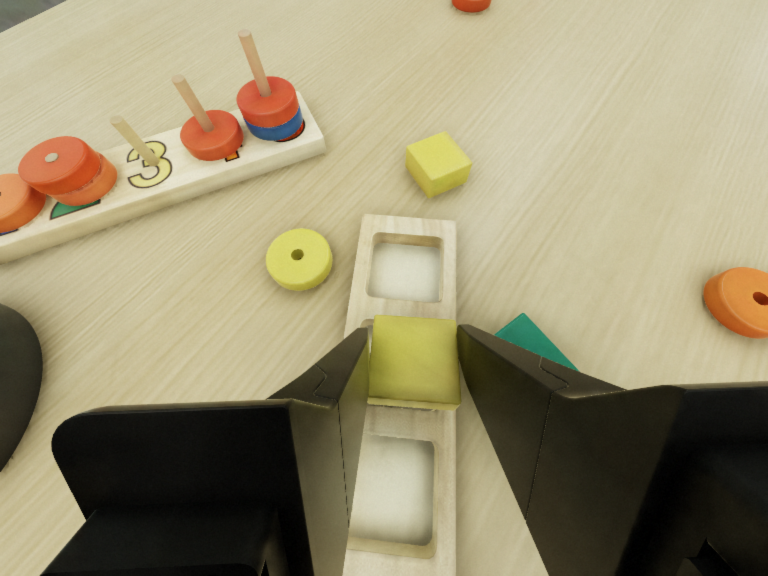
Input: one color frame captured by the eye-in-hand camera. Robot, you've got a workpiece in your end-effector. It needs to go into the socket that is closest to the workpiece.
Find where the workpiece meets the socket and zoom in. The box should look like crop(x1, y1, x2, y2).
crop(290, 280, 490, 480)
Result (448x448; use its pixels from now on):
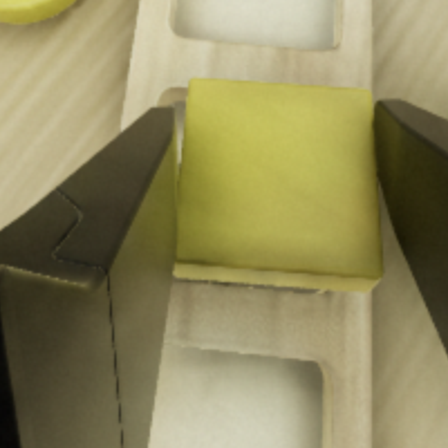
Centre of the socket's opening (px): [241, 184]
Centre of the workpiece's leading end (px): [273, 190]
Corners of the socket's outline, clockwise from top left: [159, 84], [340, 101], [335, 297], [132, 275]
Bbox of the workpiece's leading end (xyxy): [172, 102, 371, 294]
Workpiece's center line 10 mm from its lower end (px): [278, 169]
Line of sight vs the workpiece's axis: 20°
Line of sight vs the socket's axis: 9°
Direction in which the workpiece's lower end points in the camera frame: [-0.01, 0.56, 0.83]
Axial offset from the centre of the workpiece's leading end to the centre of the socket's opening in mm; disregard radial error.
Hard to tell from nearly end-on: roughly 13 to 29 mm. A look from the side would help.
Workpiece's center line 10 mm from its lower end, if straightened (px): [277, 181]
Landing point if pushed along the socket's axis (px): [265, 207]
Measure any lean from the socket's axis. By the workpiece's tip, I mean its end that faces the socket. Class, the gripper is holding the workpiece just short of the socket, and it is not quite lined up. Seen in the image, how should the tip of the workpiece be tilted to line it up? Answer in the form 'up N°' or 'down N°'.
up 11°
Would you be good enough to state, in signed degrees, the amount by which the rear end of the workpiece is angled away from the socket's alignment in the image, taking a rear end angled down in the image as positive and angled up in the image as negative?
-11°
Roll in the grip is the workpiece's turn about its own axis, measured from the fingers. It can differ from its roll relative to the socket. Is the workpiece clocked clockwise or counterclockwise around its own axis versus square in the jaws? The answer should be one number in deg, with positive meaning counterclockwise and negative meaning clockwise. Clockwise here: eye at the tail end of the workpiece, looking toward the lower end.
-6
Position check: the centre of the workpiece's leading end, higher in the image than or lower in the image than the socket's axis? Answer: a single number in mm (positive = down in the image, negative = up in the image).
4.7
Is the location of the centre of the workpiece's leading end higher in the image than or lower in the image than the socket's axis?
Lower
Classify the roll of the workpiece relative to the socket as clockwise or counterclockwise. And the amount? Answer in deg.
Counterclockwise, 2°
